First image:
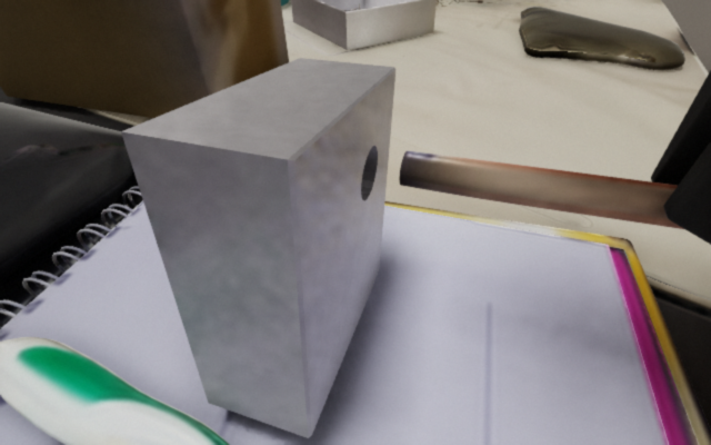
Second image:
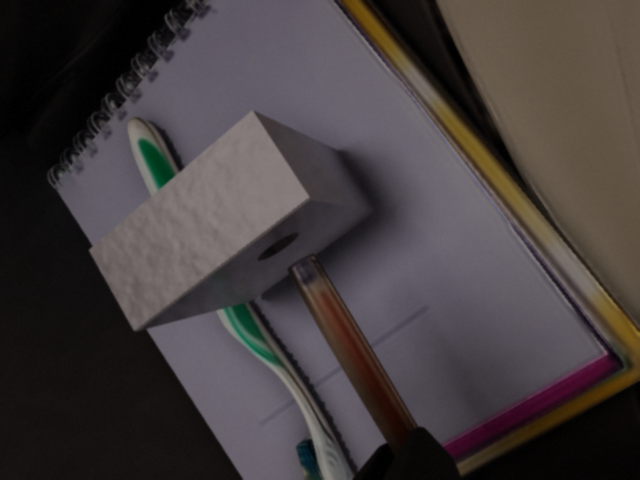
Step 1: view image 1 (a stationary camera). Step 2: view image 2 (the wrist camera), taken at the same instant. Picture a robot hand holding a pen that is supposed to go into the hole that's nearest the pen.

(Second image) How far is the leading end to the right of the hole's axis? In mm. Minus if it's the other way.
3.1
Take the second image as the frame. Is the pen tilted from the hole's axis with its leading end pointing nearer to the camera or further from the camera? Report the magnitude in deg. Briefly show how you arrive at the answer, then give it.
If it were straight, the pen would be seen about 81° from end-on
It's seen about 79° from end-on
Its tail end leans 81 - 79 = 2° nearer to the camera, so its leading end points further from the camera
Final answer: further, 2 degrees
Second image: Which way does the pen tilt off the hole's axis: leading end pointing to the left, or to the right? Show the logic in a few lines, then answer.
Leading end at x=300, y=261
50 mm back along its center line: x=392, y=417
If it were straight, that would be at x=397, y=413
The difference has a component of 6.1 px to the left
At about 3.66 px/mm, that's 6.1 / 3.66 = 1.7 mm
Its tail end leans asin(1.7 / 50) = 2° that way, so its leading end points to the right
Final answer: right
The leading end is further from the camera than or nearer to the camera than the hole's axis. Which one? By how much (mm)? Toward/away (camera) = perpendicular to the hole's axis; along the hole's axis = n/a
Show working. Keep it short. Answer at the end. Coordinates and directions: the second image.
The second image: leading end at x=300, y=261, hole at x=278, y=246
The first image: leading end at x=403, y=167, hole at x=369, y=173
Let g be the gap along the axis, d the offset away from the second image's camera, and s the offset to the right in the second image
s ≈ 3.1 mm
In the second image it looks 7.1 mm out along the axis: 0.98 g + 0.21 d = 7.1
In the first image it looks -2.8 mm across the axis (down is positive): 0.99 d - 0.12 s = -2.8
Solving: g = 7.8 mm, d = -2.5 mm
Final answer: nearer, 2.5 mm
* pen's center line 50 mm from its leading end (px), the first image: x=627, y=199
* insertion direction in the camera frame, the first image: [-0.95, -0.19, 0.24]
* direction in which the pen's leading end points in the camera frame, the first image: [-0.94, -0.18, 0.27]
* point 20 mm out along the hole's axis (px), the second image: x=314, y=303
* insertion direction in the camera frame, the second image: [-0.54, -0.82, 0.18]
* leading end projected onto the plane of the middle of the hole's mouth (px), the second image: x=286, y=239
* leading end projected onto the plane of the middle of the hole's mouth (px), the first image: x=374, y=163
